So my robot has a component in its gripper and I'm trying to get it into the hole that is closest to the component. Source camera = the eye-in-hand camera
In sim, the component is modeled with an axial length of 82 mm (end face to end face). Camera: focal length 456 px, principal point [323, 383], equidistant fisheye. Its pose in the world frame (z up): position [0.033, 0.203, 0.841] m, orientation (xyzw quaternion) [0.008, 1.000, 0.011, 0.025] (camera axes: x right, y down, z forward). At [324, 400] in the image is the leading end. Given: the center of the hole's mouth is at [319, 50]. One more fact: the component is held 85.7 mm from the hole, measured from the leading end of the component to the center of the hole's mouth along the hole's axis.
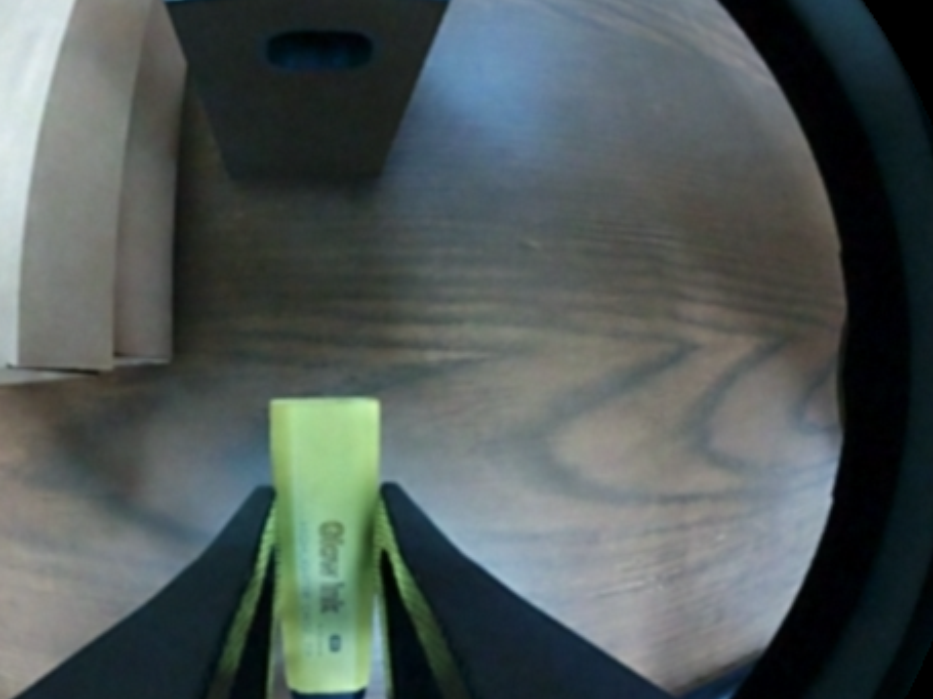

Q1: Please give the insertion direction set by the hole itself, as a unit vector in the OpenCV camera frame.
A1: [-0.02, -1.00, -0.02]
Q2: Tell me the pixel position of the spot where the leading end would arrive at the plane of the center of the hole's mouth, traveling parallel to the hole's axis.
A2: [318, 69]
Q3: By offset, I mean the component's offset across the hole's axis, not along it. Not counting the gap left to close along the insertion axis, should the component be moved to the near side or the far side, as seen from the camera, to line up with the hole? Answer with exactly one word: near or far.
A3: near
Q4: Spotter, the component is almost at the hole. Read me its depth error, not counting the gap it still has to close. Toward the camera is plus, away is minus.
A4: -8.2 mm
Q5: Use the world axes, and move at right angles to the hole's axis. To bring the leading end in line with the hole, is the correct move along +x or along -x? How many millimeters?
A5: -x, 0.7 mm
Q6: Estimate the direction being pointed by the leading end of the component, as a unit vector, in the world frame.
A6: [0.00, -1.00, 0.01]
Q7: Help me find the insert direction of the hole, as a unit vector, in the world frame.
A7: [0.00, -1.00, 0.00]
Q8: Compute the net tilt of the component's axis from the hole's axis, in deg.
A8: 1 degree
